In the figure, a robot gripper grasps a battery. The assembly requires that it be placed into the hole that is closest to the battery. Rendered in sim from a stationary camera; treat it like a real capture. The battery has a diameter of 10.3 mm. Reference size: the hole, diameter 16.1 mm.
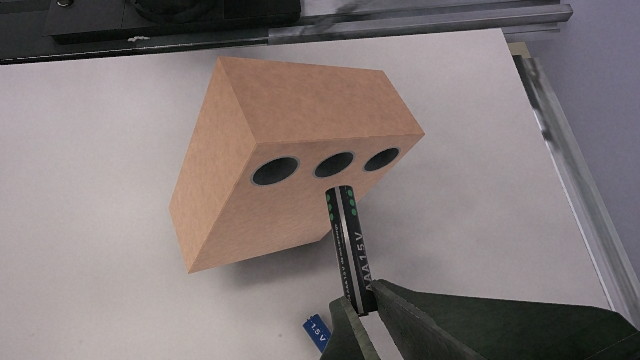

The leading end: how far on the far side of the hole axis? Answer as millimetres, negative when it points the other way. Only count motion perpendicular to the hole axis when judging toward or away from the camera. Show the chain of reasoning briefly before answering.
Leading end at (338, 189), hole at (334, 165)
Gap along the axis ≈ 10.0 mm
Pushed straight in, it lands at (327, 166)
Its miss has a component of 1.7 px to the near side
Scale that way ≈ 1.1 px/mm
Offset = 1.7 / 1.1 = 1.5 mm
Final answer: -1.5

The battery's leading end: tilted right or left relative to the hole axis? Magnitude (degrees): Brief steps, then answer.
Leading end at (338, 189)
30 mm back along its center line: (355, 272)
If it were straight, that would be at (377, 264)
The difference has a component of 23.8 px left
At about 2.98 px/mm, that's 23.8 / 2.98 = 8.0 mm
Its rear end leans asin(8.0 / 30) = 15° that way, so its leading end points right
Final answer: right, 15 deg

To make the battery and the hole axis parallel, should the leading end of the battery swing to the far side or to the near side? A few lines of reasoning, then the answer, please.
If it were straight, the battery would be seen about 69° from end-on
It's seen about 73° from end-on
Its rear end leans 73 - 69 = 4° to the far side, so its leading end points to the near side
Final answer: far side

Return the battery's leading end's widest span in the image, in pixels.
28 px

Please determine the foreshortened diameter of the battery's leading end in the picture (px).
8 px

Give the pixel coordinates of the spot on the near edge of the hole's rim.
(330, 156)

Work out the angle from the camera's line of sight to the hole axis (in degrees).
66 deg

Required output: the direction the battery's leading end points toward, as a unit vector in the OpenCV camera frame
[-0.17, -0.93, 0.32]
